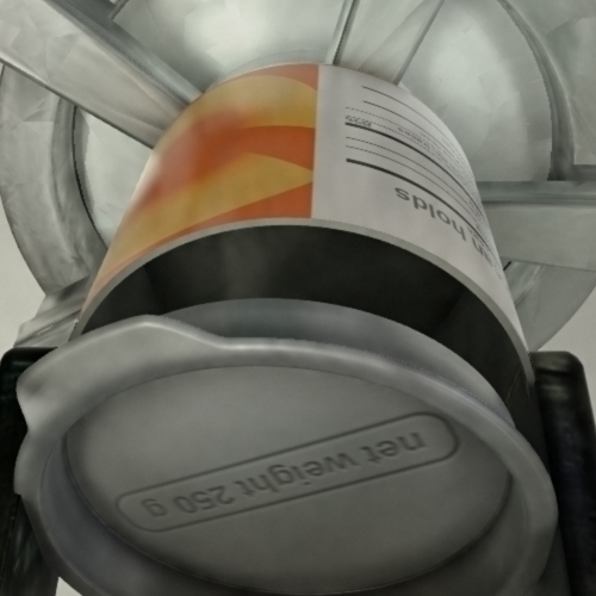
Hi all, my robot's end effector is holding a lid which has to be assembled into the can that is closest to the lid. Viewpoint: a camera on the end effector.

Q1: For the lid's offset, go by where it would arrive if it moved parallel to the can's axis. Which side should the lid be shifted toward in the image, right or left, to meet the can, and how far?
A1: Right, 1.1 mm

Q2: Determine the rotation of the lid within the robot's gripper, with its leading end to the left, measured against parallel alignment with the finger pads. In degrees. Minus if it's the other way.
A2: -1

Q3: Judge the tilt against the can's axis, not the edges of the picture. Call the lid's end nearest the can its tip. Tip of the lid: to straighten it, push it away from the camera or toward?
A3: Away

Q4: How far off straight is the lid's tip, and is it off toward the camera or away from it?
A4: 8°, toward the camera

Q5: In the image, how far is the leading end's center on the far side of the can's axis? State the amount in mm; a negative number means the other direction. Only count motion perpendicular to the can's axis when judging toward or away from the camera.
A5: +2.9

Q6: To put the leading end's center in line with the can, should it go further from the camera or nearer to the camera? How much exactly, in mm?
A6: 2.9 mm nearer
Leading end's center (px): [282, 468]
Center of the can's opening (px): [293, 423]
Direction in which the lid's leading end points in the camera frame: [0.10, -0.60, 0.79]
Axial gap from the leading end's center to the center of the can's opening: 5.5 mm
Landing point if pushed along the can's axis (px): [284, 438]
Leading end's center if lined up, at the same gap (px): [291, 453]
